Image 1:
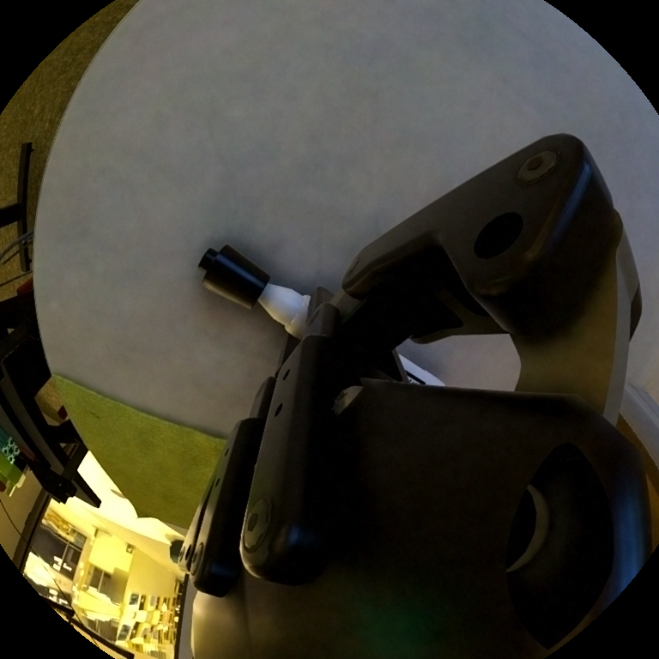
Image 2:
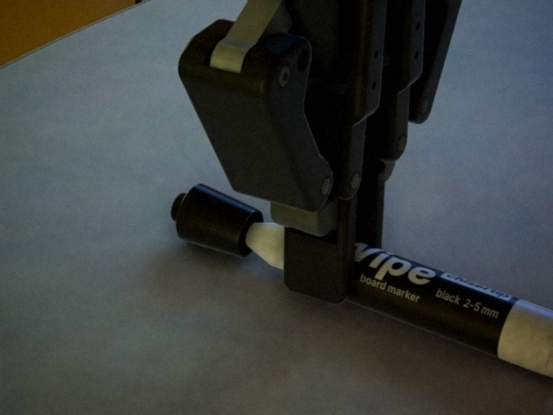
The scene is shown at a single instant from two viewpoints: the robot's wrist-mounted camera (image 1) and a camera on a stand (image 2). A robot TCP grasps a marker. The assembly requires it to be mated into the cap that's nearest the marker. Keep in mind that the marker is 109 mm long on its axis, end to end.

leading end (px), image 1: [262, 291]
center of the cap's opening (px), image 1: [260, 292]
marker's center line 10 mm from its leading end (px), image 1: [282, 303]
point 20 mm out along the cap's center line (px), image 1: [300, 317]
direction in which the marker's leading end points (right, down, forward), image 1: [-0.81, -0.49, -0.33]
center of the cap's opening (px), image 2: [250, 233]
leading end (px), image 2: [252, 234]
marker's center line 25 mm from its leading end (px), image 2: [319, 259]
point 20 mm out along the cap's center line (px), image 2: [304, 254]
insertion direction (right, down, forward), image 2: [-0.86, -0.31, 0.41]
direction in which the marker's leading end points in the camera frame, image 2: [-0.86, -0.31, 0.41]
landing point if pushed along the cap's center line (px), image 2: [251, 234]
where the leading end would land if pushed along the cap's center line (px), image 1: [261, 291]
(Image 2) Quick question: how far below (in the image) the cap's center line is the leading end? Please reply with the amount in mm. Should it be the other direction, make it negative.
0
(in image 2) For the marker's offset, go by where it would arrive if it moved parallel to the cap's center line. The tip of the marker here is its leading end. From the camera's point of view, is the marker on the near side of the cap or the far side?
The far side.
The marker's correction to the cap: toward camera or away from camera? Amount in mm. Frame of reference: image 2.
Toward camera, 1 mm.
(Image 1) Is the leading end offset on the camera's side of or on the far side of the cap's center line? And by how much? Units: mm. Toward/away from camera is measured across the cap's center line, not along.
0 mm
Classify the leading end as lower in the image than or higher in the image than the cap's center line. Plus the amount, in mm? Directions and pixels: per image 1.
1 mm higher
